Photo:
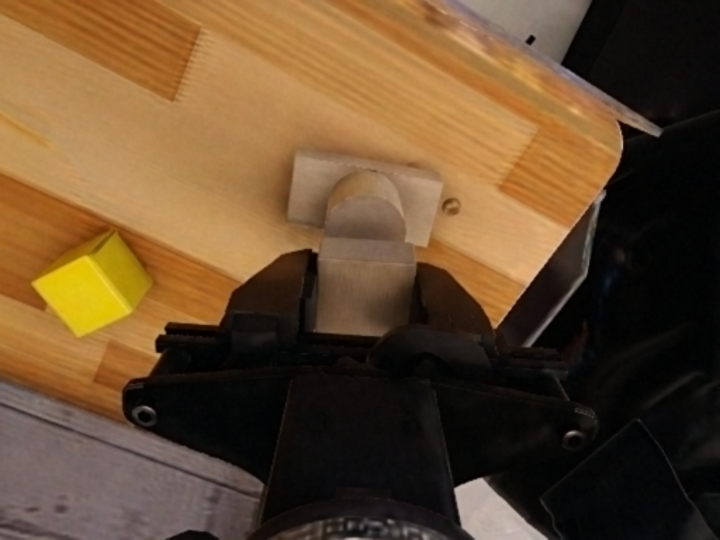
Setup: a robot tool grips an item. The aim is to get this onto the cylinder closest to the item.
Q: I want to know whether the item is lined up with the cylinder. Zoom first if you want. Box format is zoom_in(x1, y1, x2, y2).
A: zoom_in(260, 110, 500, 350)
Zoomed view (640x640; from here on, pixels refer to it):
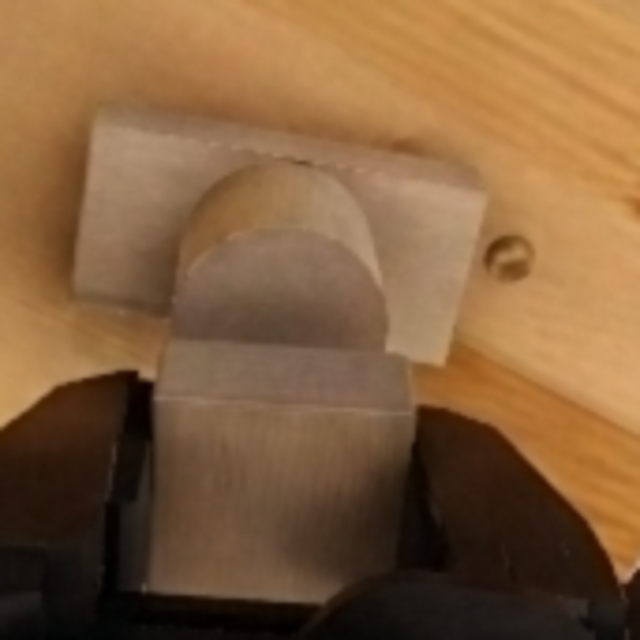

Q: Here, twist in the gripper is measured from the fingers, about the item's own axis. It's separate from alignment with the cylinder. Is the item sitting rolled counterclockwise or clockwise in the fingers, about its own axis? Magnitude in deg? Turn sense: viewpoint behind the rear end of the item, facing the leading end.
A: 0 degrees

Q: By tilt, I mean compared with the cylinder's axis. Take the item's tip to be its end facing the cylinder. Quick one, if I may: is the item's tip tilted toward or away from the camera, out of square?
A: Toward

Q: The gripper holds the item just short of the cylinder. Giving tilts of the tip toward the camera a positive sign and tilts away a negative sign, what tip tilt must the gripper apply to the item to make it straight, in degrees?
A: -5°

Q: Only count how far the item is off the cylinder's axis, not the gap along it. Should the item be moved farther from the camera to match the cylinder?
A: No

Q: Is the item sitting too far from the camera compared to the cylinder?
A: Yes

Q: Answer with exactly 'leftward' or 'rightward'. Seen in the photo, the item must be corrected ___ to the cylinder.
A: rightward
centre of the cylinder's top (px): (279, 329)
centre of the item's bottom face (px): (277, 450)
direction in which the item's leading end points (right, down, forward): [0.02, -0.52, 0.85]
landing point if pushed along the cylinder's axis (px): (275, 390)
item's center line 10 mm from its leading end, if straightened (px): (278, 489)
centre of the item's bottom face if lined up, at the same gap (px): (282, 386)
